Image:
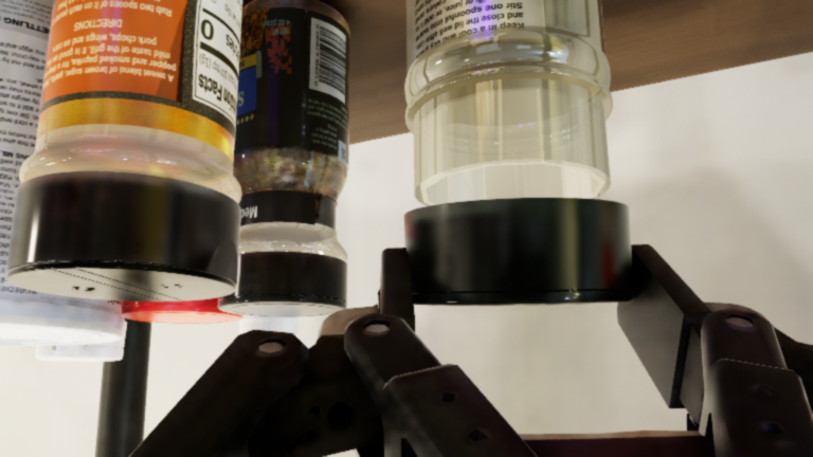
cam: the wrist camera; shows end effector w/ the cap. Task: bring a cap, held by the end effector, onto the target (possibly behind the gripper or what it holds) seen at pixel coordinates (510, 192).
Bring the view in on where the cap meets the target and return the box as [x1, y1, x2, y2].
[350, 67, 740, 457]
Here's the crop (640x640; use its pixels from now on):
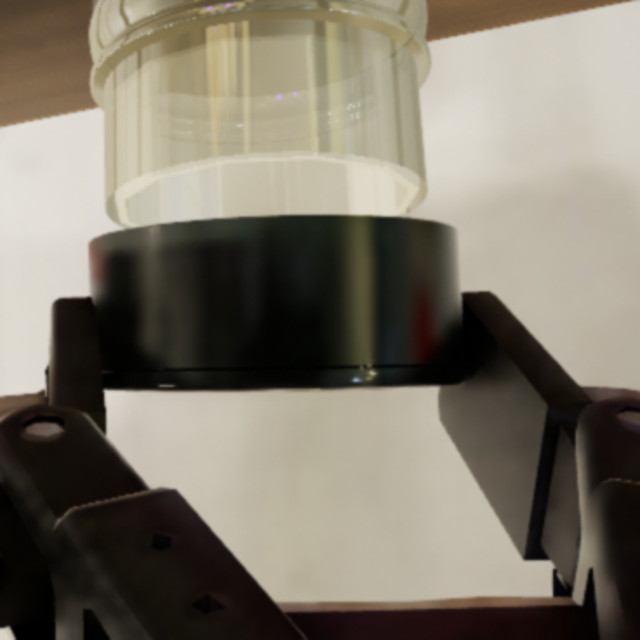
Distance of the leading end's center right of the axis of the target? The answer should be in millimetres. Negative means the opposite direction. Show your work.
Leading end at (268, 239), target at (263, 206)
Gap along the axis ≈ 8.1 mm
Pushed straight on, it lands at (266, 187)
Its miss has a component of 3.8 px right
Scale that way ≈ 6.49 px/mm
Offset = 3.8 / 6.49 = 0.6 mm
Answer: 0.6
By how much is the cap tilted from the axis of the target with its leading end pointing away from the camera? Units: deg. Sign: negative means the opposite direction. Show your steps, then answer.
If it were straight, the cap would be seen about 75° from end-on
It's seen about 84° from end-on
Its rear end leans 84 - 75 = 9° away from the camera, so its leading end points toward the camera
Answer: -9
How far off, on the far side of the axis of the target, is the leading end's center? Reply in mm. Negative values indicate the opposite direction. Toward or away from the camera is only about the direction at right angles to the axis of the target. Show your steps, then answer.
Leading end at (268, 239), target at (263, 206)
Gap along the axis ≈ 8.1 mm
Pushed straight on, it lands at (266, 187)
Its miss has a component of 18.3 px toward the camera
Scale that way ≈ 1.89 px/mm
Offset = 18.3 / 1.89 = 9.7 mm
Answer: -9.7
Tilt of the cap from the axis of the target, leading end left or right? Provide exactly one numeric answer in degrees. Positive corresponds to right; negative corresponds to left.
1
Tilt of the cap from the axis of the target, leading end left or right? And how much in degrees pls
Right, 1 degree
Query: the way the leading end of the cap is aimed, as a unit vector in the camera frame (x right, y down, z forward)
[-0.02, -1.00, 0.09]
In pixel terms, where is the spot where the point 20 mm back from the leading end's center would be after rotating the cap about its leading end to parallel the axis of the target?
(275, 371)
